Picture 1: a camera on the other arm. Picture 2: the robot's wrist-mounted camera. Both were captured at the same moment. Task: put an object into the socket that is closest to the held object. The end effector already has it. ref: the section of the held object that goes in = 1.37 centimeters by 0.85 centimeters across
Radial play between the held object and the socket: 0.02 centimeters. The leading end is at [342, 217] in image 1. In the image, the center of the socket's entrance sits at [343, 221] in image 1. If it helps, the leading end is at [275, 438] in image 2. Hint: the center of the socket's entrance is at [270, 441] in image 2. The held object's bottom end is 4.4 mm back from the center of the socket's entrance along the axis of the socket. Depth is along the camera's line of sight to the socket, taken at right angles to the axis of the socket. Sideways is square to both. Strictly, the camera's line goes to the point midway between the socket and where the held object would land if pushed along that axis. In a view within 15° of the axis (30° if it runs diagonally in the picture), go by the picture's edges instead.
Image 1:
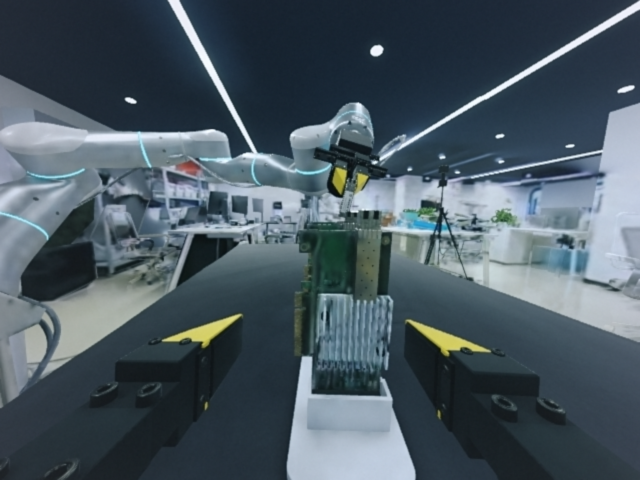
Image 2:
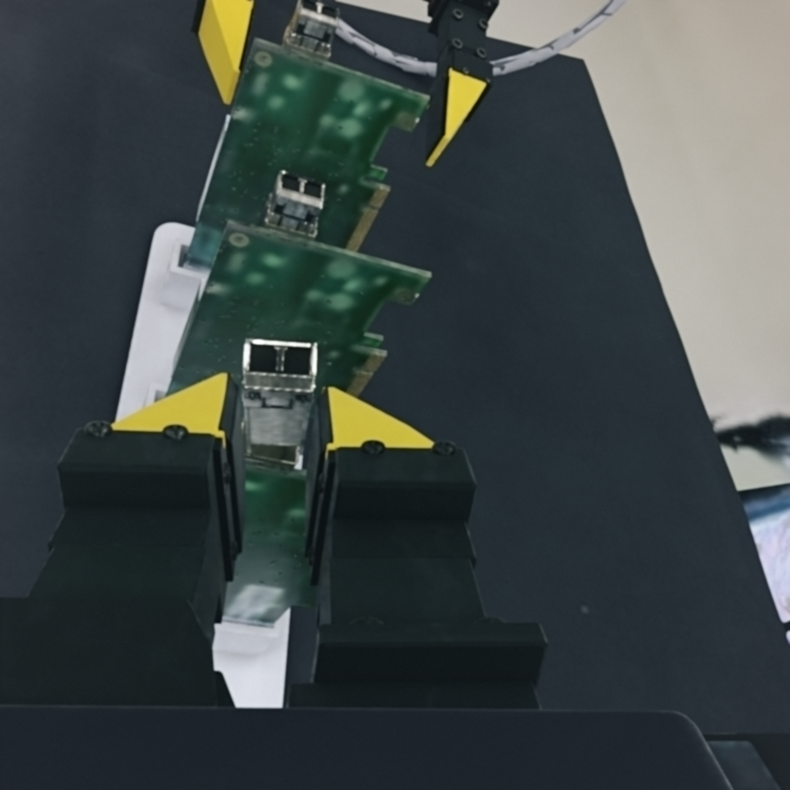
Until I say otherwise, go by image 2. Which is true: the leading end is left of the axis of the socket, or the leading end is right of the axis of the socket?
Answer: right
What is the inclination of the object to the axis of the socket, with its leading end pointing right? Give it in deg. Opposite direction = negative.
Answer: 7
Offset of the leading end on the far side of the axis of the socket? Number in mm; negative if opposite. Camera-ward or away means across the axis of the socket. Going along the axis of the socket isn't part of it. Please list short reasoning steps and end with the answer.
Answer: Image 2: leading end at [275, 438], socket at [270, 441]
Image 1: leading end at [342, 217], socket at [343, 221]
Let g be the gap along the axis, d the offset away from image 2's camera, and s the offset to the right in image 2
s ≈ 0.9 mm
In image 2 it looks 1.2 mm out along the axis: 0.52 g + 0.86 d = 1.2
In image 1 it looks 4.5 mm out along the axis: 1.0 g - 0.03 d + 0.01 s = 4.5
Solving: g = 4.5 mm, d = -1.3 mm
So: -1.3
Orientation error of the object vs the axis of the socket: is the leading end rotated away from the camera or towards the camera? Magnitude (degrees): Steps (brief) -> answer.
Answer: Leading end at [275, 438]
50 mm back along its center line: [279, 372]
If it were straight, that would be at [342, 328]
The difference has a component of 62.0 px towards the camera
At about 4.01 px/mm, that's 62.0 / 4.01 = 15.5 mm
Its top leans asin(15.5 / 50) = 18° that way, so its leading end points away from the camera
So: 18 degrees away
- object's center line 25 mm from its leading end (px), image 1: [346, 201]
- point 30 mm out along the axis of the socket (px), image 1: [343, 199]
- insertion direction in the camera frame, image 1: [-0.02, 0.99, 0.13]
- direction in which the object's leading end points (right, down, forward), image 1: [-0.25, 0.96, -0.12]
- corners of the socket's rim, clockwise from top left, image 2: [244, 418], [298, 429], [295, 463], [240, 453]
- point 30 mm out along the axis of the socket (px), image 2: [305, 381]
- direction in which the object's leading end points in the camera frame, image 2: [-0.14, 0.30, 0.94]
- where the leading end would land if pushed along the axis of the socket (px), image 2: [271, 446]
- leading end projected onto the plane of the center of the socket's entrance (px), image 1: [342, 221]
